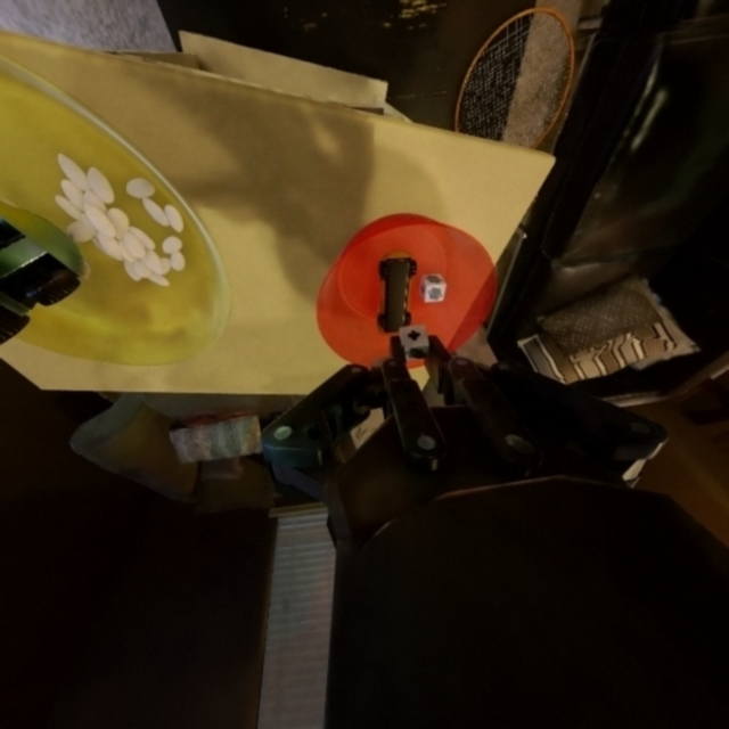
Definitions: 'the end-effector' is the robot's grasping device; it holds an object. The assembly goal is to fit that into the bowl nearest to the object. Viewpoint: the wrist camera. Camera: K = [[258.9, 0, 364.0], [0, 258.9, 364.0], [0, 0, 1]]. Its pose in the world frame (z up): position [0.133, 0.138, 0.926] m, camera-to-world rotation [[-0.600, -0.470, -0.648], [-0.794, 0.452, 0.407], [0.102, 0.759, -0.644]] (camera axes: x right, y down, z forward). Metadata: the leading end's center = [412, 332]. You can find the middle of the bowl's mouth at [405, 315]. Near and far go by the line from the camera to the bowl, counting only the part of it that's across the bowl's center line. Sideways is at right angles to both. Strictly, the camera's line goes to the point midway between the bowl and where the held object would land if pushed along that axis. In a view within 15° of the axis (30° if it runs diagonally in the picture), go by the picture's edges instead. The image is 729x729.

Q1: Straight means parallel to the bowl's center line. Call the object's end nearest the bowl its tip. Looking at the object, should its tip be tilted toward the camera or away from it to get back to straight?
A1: away
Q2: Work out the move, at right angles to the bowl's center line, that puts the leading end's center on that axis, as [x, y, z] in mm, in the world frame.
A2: [0.5, 0.5, 0.0]
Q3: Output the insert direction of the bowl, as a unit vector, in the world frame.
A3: [0.00, 0.00, -1.00]
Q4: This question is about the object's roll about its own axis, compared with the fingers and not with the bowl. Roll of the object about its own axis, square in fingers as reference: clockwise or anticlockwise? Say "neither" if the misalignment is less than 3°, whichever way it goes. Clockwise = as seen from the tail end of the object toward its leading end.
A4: Anticlockwise
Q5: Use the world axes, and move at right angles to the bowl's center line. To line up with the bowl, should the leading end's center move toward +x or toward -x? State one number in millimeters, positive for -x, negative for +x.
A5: -0.5
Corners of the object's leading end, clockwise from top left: [398, 326], [425, 323], [424, 338], [400, 341]
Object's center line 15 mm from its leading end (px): [415, 352]
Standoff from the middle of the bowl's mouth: 17.3 mm
